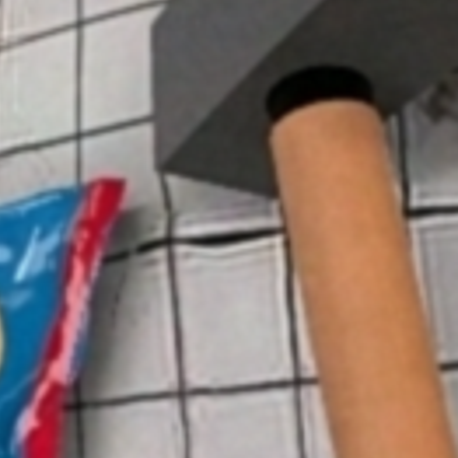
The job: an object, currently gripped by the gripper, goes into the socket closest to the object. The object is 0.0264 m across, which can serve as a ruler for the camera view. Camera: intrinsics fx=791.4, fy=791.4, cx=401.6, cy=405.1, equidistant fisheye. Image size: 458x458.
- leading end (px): (324, 126)
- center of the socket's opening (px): (319, 99)
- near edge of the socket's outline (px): (313, 65)
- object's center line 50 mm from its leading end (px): (367, 326)
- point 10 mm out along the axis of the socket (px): (324, 132)
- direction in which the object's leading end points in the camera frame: [-0.22, -0.97, 0.10]
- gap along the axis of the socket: 9.9 mm
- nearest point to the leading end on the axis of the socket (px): (324, 131)
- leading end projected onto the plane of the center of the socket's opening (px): (319, 94)
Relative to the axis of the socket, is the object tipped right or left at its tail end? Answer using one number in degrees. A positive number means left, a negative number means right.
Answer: -2
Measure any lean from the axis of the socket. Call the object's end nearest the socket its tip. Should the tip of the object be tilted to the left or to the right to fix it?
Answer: The tip should be tilted to the right.
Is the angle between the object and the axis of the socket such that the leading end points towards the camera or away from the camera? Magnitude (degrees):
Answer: towards, 9°
